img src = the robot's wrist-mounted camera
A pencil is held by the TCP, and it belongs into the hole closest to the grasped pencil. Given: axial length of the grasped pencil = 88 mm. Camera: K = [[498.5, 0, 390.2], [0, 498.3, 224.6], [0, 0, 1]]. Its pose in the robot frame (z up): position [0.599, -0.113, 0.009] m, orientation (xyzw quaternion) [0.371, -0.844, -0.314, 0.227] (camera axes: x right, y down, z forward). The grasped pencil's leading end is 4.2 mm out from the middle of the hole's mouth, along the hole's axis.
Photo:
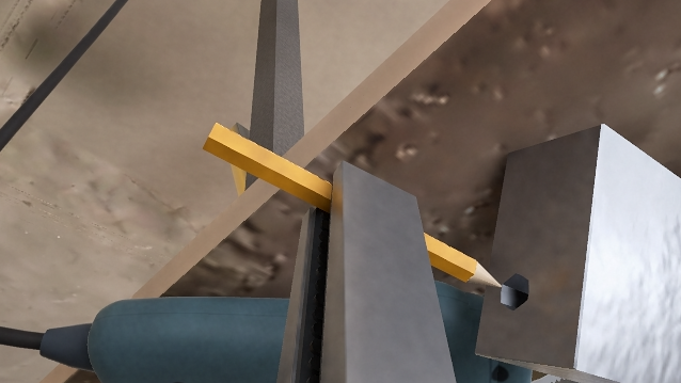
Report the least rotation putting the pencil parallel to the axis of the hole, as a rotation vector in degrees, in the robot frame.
[3, -10, -1]
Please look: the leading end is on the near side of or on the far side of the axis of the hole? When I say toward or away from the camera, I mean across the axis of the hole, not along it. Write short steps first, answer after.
Leading end at (500, 286), hole at (514, 291)
Gap along the axis ≈ 4.2 mm
Pushed straight in, it lands at (510, 290)
Its miss has a component of 4.0 px to the far side
Scale that way ≈ 2.52 px/mm
Offset = 4.0 / 2.52 = 1.6 mm
Answer: Far side
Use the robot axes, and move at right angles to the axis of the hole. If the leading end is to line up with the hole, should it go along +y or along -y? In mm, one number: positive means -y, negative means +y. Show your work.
Move toward the bottom of the picture ≈ 0.0 mm, along [-0.21, 0.75, 0.63]
Move to the far side ≈ -1.6 mm, along [-0.17, 0.60, -0.78]
y: 0.0 × 0.75 + -1.6 × 0.6 = -1.0 mm
Answer: 1.0
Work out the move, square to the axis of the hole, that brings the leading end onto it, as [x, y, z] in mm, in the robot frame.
[0.3, -1.0, 1.2]
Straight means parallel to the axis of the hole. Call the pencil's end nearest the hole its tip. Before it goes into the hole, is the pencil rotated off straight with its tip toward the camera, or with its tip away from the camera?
It's rotated with its tip toward the camera.
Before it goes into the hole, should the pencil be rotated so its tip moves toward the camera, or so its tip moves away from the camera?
It should be rotated so its tip moves away from the camera.
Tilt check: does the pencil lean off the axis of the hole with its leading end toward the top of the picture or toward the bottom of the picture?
Down
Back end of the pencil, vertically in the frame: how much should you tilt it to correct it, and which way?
6°, down
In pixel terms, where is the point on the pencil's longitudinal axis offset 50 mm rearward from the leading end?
(352, 209)
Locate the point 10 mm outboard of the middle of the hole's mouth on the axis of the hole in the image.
(490, 282)
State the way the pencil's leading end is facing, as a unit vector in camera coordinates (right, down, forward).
[0.83, 0.43, 0.35]
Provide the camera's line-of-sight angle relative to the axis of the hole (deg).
45°
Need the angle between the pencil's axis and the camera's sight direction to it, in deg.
55°
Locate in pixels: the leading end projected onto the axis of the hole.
(504, 288)
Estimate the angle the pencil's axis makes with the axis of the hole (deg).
10°
